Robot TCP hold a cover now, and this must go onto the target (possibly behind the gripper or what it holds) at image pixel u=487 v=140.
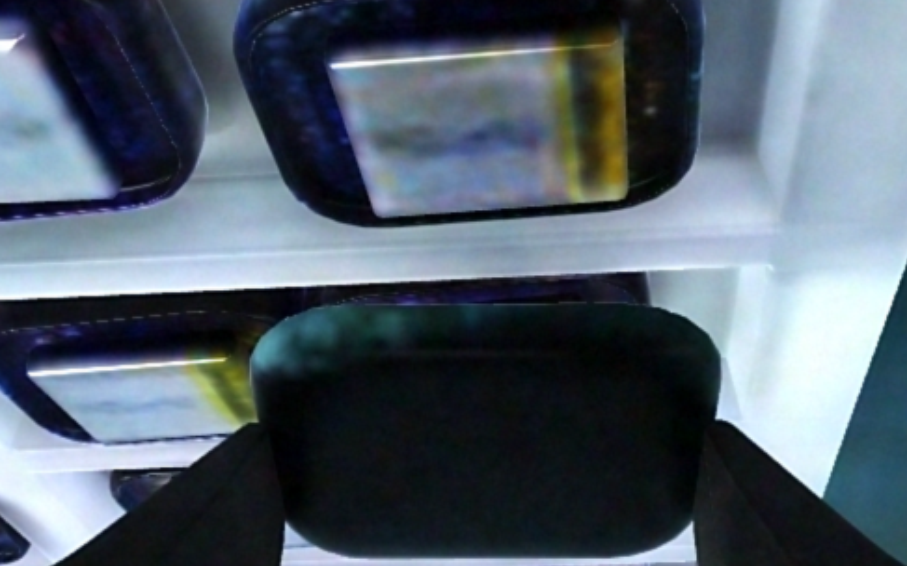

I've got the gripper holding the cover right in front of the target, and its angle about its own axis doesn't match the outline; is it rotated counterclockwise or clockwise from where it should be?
It's rotated 6° clockwise from where it should be.

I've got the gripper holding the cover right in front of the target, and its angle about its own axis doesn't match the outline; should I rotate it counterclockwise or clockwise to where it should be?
Rotate it 6° counterclockwise.

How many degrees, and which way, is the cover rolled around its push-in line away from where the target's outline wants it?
6° clockwise.

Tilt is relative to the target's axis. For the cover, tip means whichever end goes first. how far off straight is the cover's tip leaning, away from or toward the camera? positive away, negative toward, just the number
+13°

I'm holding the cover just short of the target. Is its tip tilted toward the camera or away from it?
Away from the camera.

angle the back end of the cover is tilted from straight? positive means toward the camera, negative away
+13°

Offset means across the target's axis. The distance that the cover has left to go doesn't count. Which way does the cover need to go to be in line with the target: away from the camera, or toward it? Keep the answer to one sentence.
It needs to go toward the camera.

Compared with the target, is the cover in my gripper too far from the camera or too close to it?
It's too far from the camera.

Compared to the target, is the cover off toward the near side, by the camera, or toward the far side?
Toward the far side, 19.2 mm.
